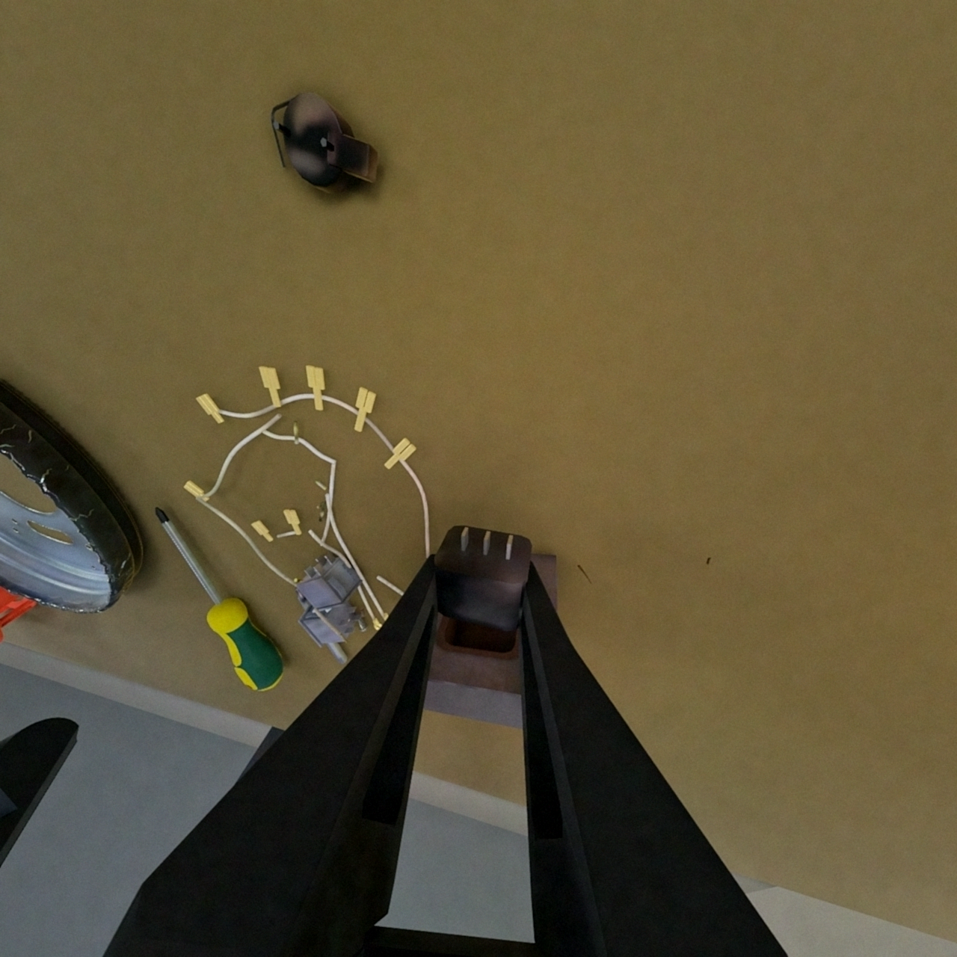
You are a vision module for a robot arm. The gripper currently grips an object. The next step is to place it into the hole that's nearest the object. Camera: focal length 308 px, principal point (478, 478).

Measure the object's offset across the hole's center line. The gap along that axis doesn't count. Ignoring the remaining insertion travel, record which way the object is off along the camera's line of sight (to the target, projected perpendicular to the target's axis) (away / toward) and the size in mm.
Toward, 15.4 mm
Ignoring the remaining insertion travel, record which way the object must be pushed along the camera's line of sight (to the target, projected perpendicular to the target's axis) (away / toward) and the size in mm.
Away, 15.4 mm
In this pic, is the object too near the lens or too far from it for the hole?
Too near
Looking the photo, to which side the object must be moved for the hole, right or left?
Left
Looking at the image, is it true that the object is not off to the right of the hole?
No
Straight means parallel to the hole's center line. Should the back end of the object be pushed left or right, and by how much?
Left, 6°
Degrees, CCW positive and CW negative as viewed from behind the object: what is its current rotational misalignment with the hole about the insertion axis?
-3°
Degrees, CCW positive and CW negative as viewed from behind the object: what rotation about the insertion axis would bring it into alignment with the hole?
3°
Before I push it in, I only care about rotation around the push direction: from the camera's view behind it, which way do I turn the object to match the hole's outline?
Counterclockwise
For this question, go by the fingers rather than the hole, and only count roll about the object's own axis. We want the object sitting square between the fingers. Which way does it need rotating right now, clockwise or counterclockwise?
It needs rotating counterclockwise, by 11°.
